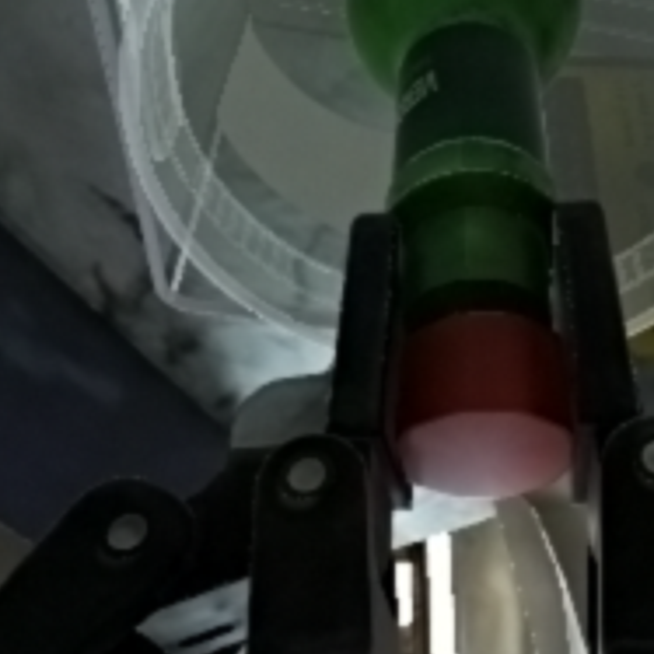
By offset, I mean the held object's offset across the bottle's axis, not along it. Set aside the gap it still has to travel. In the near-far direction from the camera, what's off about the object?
It's too far from the camera.

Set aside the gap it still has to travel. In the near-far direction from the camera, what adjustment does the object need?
Move it nearer the camera.
